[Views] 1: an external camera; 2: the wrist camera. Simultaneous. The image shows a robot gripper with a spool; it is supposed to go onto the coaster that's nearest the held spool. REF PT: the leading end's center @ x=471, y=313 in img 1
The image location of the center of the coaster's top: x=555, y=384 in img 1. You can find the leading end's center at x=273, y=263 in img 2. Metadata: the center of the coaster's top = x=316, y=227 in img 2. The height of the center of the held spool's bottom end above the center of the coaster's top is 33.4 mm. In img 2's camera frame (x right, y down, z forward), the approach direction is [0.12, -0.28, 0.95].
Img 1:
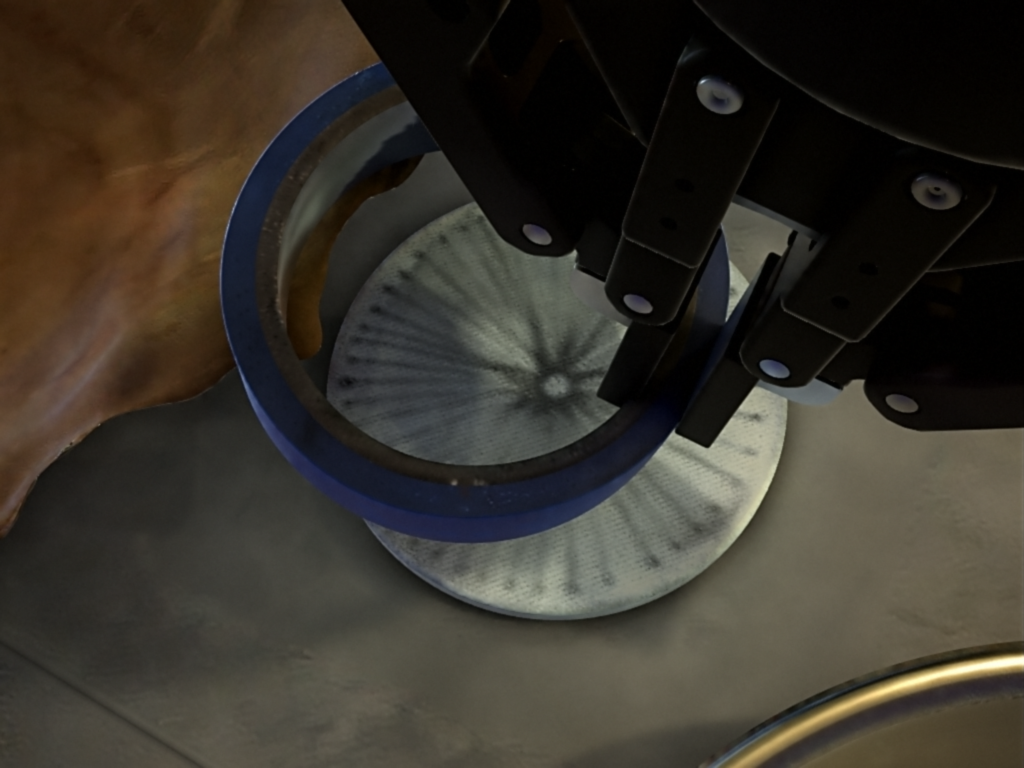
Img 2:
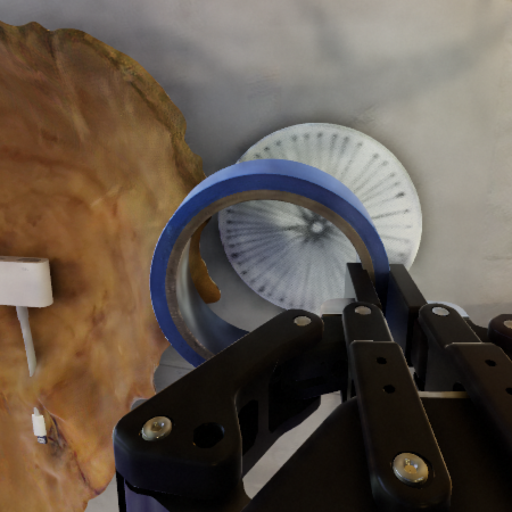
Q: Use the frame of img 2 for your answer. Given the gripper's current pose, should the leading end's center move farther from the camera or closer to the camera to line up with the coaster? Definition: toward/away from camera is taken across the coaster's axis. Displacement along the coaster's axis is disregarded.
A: Closer
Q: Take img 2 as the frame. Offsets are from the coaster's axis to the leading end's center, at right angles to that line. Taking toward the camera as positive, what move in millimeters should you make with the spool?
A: 9.5 mm
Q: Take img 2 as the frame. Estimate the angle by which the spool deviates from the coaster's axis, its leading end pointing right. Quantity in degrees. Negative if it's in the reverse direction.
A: -7
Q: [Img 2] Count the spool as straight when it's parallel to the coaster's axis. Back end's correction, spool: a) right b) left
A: b
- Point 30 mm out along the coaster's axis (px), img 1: x=555, y=329
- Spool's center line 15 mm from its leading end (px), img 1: x=475, y=284
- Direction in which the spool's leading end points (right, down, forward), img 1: [-0.08, 0.31, 0.95]
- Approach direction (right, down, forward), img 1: [0.03, 0.38, 0.93]
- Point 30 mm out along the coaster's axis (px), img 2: x=310, y=251
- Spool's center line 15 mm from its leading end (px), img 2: x=270, y=280
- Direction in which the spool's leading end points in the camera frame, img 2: [0.00, -0.30, 0.95]
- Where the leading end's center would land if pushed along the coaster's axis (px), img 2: x=285, y=234
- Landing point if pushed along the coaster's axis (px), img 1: x=480, y=376
